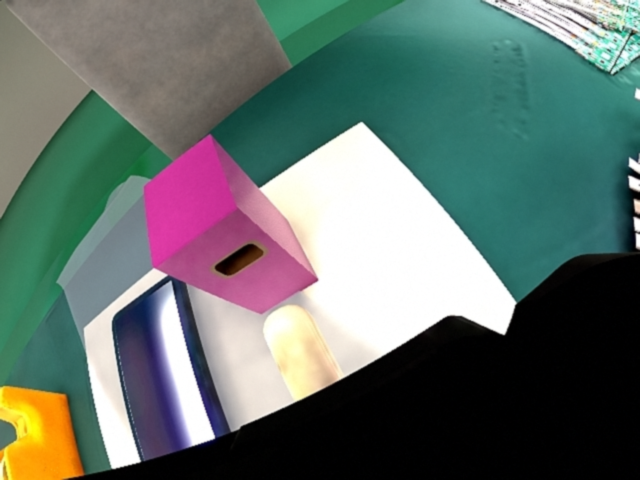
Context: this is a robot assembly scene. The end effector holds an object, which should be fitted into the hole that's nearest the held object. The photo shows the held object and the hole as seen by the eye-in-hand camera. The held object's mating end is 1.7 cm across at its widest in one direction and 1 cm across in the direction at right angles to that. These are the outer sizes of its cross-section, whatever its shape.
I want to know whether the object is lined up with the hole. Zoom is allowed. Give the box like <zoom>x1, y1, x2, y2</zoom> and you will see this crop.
<zoom>100, 150, 400, 450</zoom>
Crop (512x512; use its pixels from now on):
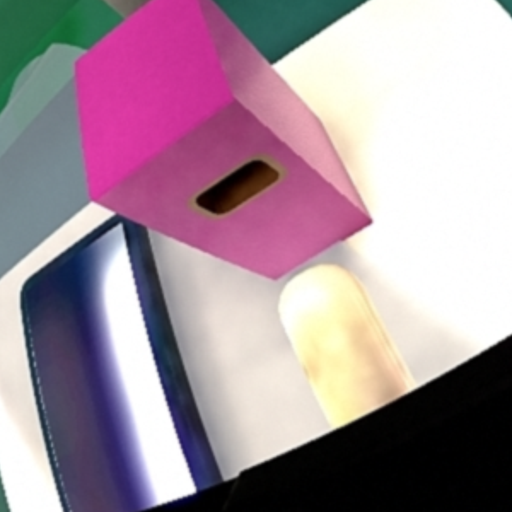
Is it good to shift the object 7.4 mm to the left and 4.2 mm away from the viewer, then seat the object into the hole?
No. Roll the object 5° anticlockwise, as seen from its back end. Then make that move, and push it straight in.
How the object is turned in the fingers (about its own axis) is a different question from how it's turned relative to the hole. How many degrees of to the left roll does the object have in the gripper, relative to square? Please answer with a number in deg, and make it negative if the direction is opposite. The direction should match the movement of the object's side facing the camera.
-1
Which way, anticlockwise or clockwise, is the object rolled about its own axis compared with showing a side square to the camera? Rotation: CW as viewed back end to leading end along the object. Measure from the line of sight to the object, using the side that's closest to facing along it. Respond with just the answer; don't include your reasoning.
anticlockwise
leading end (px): (309, 274)
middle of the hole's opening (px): (237, 188)
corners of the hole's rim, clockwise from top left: (190, 201), (257, 156), (283, 176), (220, 217)
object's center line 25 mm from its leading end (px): (363, 386)
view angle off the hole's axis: 57°
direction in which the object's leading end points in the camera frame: [-0.44, -0.74, 0.51]
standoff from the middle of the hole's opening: 28.0 mm
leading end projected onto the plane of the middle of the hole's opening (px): (264, 167)
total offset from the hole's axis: 8.5 mm
